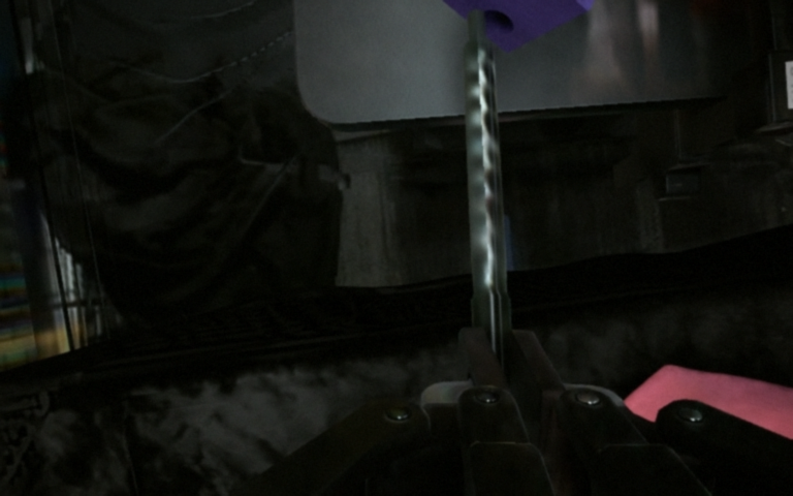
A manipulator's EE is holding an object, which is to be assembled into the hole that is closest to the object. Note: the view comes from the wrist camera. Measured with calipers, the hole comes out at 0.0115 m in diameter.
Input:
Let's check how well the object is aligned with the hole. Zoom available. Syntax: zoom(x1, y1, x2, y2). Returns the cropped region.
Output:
zoom(390, 0, 540, 150)
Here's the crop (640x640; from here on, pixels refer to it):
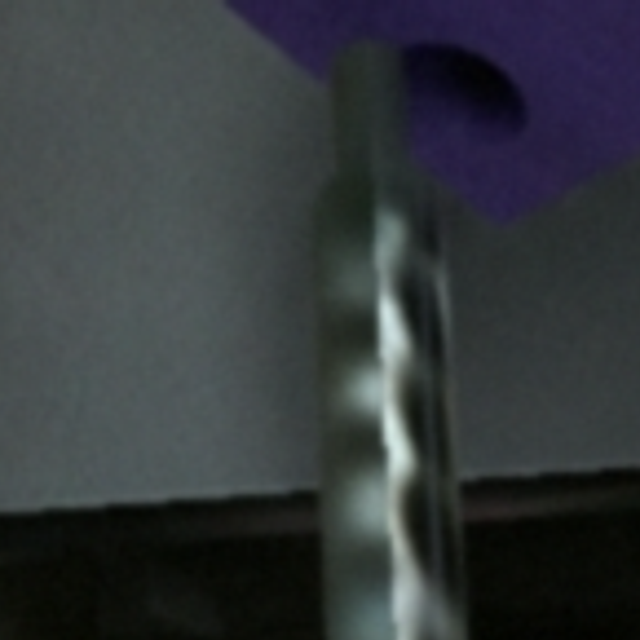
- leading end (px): [367, 65]
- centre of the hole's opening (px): [458, 95]
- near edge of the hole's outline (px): [480, 55]
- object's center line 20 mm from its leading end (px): [378, 292]
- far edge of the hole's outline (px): [437, 133]
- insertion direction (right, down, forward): [0.44, -0.87, 0.21]
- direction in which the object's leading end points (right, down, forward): [0.00, -0.96, 0.29]
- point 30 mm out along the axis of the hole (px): [297, 410]
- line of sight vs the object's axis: 53°
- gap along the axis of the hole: 3 mm
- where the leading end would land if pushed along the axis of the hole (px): [383, 33]
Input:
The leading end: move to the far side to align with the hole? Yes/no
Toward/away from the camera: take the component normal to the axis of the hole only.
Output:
yes
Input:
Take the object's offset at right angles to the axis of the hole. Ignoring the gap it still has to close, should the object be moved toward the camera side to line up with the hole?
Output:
No
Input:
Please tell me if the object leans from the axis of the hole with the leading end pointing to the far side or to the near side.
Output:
far side
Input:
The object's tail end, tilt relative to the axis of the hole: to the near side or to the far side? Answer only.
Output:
near side
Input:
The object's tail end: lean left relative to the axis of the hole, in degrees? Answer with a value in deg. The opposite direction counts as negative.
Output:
-26
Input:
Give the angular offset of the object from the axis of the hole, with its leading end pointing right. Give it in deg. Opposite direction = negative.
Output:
-26
